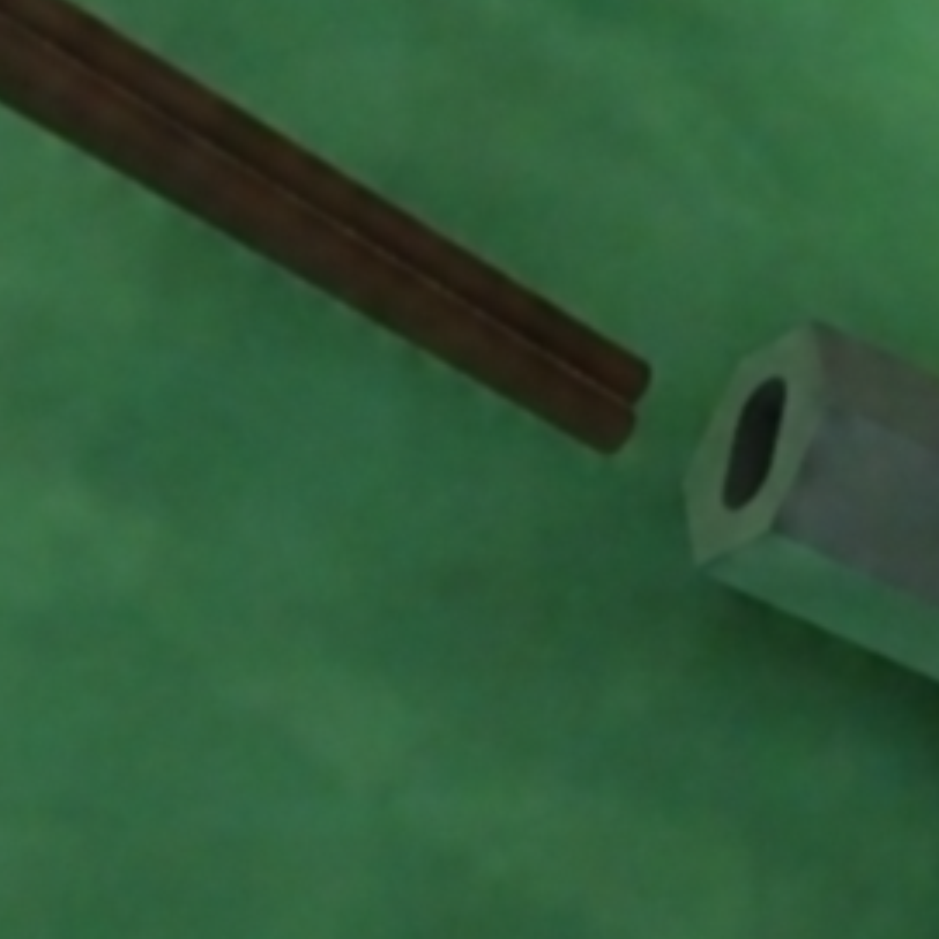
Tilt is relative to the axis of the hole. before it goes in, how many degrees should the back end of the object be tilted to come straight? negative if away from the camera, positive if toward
+3°
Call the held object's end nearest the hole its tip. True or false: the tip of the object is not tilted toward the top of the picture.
True
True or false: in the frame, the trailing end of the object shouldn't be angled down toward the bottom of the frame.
False
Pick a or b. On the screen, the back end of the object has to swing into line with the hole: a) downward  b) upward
a
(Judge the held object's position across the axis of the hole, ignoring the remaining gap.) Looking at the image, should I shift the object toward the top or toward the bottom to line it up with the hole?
Shift it toward the top of the image.
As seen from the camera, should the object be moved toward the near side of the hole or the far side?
near
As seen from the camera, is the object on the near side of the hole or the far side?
far
